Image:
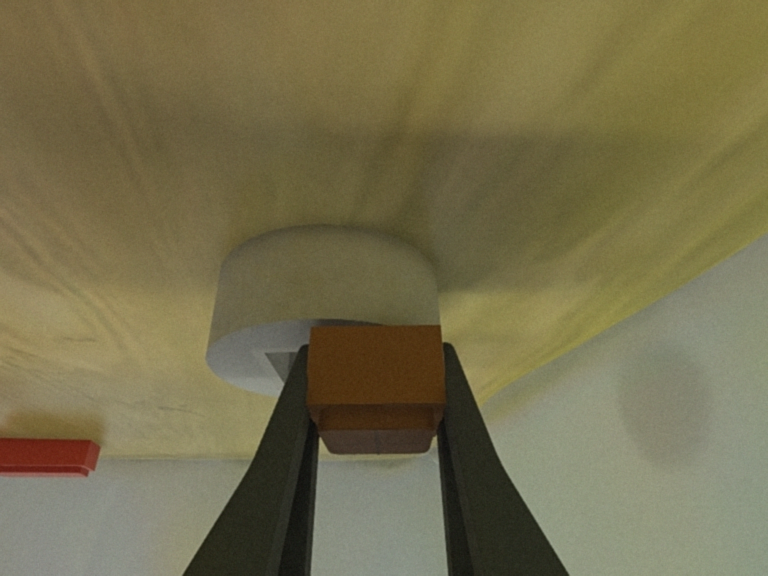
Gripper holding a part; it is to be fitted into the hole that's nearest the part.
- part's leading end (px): (377, 351)
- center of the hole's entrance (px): (327, 370)
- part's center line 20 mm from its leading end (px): (377, 426)
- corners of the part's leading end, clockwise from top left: (310, 326), (441, 324), (431, 372), (326, 373)
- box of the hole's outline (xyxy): [263, 349, 380, 387]
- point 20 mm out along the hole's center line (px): (325, 435)
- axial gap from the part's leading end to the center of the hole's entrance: 2.7 mm
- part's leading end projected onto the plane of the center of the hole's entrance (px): (377, 342)
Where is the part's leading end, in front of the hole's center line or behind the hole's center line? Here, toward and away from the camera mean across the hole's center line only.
in front
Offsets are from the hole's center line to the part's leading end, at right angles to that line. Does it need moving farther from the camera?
Yes.
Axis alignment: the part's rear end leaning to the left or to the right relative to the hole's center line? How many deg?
left, 1.3 deg
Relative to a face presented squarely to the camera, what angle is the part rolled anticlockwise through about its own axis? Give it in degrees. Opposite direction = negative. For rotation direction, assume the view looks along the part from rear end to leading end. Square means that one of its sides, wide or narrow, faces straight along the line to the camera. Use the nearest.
1.6
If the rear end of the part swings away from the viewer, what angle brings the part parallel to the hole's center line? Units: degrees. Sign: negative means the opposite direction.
1.9
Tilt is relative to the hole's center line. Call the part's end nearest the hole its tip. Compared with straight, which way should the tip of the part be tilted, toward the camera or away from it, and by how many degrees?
Toward the camera, 1.9°
